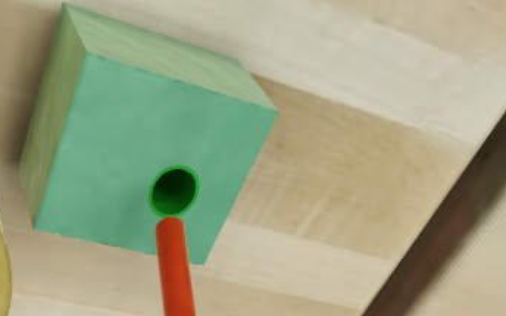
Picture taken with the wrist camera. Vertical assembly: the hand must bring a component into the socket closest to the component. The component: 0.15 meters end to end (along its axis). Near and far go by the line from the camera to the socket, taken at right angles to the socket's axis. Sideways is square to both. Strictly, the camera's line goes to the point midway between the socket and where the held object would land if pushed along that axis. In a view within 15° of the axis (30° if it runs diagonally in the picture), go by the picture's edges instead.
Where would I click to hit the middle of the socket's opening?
(173, 192)
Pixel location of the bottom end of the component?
(169, 229)
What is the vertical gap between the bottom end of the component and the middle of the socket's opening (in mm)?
20
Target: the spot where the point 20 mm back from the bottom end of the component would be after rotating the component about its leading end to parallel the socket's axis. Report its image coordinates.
(186, 265)
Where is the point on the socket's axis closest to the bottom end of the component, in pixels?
(190, 224)
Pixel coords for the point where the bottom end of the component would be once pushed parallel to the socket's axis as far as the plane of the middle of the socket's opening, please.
(153, 197)
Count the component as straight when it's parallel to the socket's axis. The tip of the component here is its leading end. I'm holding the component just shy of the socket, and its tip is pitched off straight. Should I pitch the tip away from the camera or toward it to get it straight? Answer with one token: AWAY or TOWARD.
AWAY
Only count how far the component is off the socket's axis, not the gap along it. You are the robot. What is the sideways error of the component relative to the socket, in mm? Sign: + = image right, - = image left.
-6 mm
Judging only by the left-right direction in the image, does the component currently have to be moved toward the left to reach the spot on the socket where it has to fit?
No
